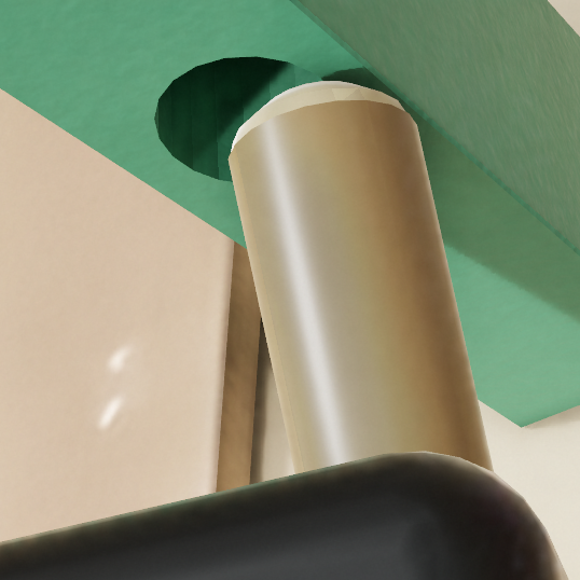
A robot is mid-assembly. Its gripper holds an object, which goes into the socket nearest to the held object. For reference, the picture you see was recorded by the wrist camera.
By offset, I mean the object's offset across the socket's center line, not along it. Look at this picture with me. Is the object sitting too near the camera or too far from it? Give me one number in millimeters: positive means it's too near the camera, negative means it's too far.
+7 mm
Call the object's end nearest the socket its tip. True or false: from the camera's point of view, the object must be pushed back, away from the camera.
True
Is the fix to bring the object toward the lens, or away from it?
Away from the lens, 7 mm.
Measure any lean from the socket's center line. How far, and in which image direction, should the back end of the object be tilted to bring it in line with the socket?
8° to the left
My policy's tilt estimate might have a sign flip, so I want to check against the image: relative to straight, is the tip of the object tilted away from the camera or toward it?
The tip is tilted toward the camera.
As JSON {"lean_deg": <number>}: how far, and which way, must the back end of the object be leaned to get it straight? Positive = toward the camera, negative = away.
{"lean_deg": 13}
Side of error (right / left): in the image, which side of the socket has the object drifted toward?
Right
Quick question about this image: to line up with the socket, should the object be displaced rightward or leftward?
It should be displaced leftward.
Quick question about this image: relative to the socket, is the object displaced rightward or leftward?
It's displaced rightward.
